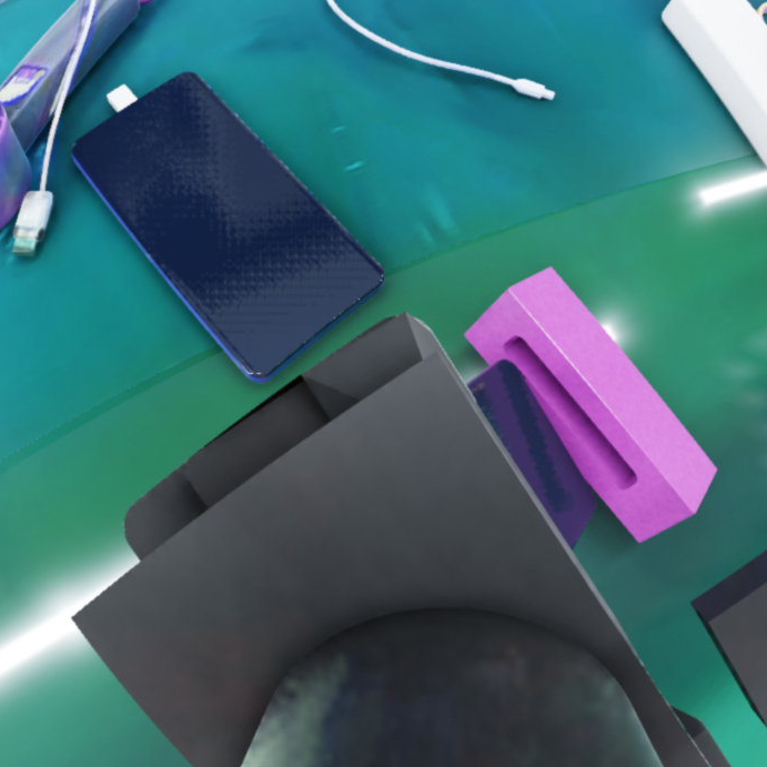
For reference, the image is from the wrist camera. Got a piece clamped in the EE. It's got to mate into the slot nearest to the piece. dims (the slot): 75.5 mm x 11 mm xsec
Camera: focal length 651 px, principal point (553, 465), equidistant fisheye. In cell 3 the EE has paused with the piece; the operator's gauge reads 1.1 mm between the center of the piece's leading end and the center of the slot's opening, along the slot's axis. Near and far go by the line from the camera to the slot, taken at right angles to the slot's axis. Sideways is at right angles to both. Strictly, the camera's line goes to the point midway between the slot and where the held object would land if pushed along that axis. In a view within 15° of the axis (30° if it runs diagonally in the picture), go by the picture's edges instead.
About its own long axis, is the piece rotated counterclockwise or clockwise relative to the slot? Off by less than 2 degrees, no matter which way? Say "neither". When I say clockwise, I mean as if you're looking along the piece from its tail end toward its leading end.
clockwise

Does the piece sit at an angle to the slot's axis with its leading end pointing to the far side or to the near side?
far side

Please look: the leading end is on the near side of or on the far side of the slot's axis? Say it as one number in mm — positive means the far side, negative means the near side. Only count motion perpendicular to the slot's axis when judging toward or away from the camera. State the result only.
14.1

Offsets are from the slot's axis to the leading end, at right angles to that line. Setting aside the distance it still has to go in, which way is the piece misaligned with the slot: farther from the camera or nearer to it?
Farther
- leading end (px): (549, 434)
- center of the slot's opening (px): (570, 413)
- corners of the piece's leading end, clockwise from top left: (498, 367), (514, 358), (598, 499), (582, 505)
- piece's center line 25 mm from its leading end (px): (526, 461)
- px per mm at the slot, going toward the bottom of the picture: 2.6
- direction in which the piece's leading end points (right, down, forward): [0.35, -0.44, 0.83]
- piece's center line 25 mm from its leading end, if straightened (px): (519, 463)
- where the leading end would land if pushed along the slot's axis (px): (550, 433)
